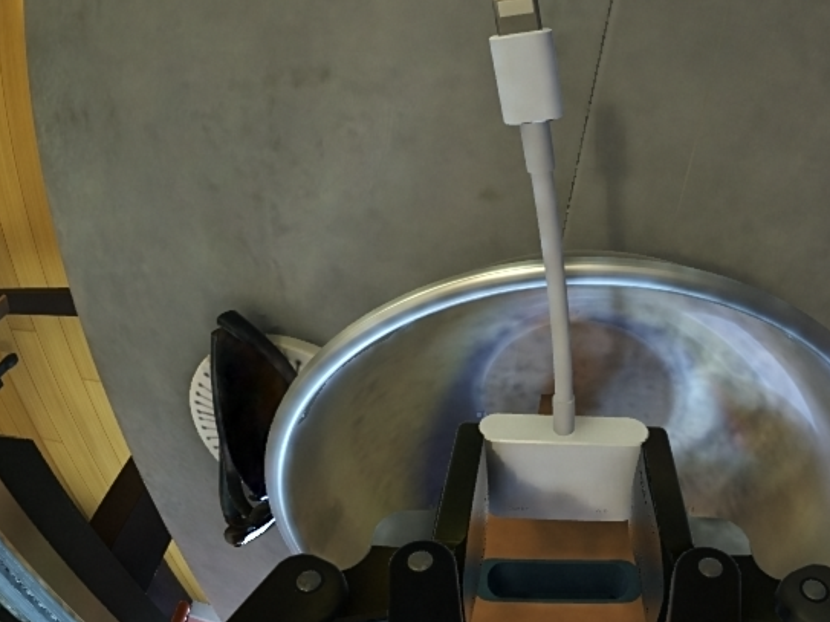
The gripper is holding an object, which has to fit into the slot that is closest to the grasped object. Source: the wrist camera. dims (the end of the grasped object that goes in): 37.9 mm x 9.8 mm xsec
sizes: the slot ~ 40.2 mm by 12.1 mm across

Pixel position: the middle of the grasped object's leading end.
(559, 508)

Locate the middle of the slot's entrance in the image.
(557, 581)

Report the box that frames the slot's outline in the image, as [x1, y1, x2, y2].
[487, 562, 627, 599]

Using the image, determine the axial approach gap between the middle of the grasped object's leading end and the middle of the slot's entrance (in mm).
27 mm

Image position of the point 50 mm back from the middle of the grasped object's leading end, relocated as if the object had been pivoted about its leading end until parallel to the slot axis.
(565, 343)

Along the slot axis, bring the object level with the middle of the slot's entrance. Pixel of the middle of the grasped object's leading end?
(557, 566)

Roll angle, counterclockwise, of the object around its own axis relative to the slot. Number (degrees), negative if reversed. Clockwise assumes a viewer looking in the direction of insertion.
-1

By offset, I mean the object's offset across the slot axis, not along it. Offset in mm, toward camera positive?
-5 mm

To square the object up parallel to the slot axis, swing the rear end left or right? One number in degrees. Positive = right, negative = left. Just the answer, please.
-1

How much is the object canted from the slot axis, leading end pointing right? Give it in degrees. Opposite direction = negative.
-1

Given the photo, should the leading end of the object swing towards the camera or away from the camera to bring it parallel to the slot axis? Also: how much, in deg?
towards, 1°
